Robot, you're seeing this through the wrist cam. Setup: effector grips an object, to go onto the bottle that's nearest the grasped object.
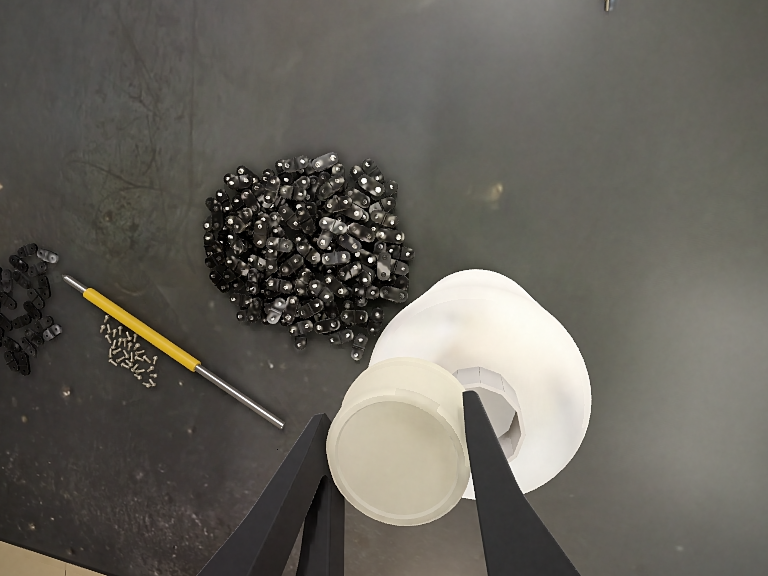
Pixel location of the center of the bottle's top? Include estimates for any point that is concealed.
(476, 428)
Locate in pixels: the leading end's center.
(408, 419)
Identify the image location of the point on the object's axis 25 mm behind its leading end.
(395, 460)
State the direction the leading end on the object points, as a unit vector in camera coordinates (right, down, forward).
[0.19, -0.12, 0.98]
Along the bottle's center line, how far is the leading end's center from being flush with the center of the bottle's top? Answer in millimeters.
20.9 mm
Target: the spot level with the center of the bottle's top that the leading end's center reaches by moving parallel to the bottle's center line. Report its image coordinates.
(417, 396)
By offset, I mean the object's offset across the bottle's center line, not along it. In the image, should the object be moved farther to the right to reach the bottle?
Yes
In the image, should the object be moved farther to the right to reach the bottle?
Yes
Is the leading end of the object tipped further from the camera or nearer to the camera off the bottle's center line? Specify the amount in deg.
Nearer, 2°
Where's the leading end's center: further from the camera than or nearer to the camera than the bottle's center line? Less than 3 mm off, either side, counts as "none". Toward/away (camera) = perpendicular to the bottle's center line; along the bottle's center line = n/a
Nearer
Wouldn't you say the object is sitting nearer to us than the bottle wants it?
Yes
